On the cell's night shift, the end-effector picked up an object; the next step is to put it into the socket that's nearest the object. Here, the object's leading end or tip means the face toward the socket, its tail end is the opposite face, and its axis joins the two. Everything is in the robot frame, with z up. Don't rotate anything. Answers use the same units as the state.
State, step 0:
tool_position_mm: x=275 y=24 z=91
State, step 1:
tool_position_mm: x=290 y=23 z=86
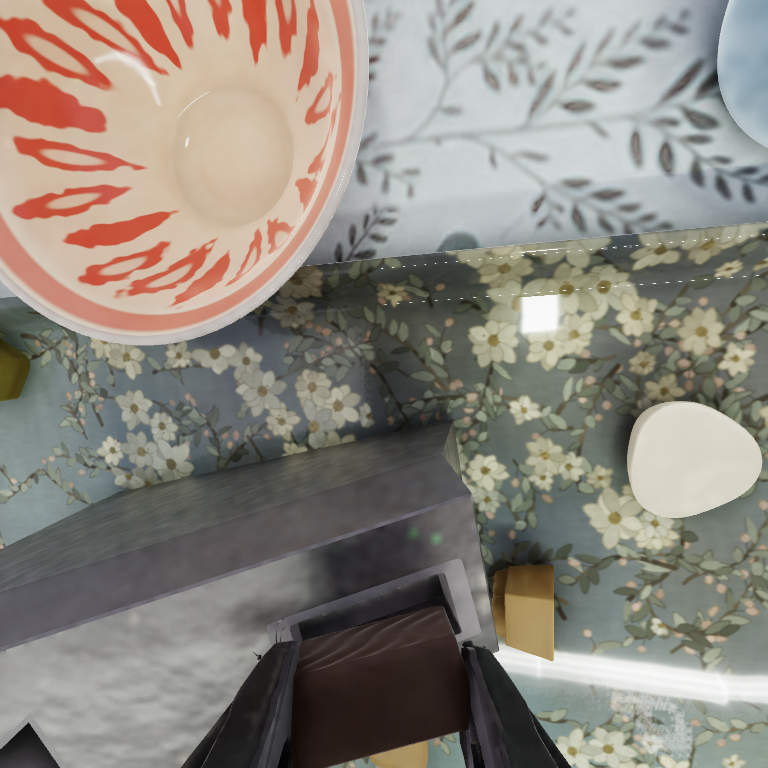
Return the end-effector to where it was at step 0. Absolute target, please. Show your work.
Now at x=290 y=23 z=86
Move by x=-15 y=1 z=5
x: 290 - 15 = 275
y: 23 + 1 = 24
z: 86 + 5 = 91
So: x=275 y=24 z=91
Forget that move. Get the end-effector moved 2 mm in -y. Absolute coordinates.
x=290 y=21 z=86
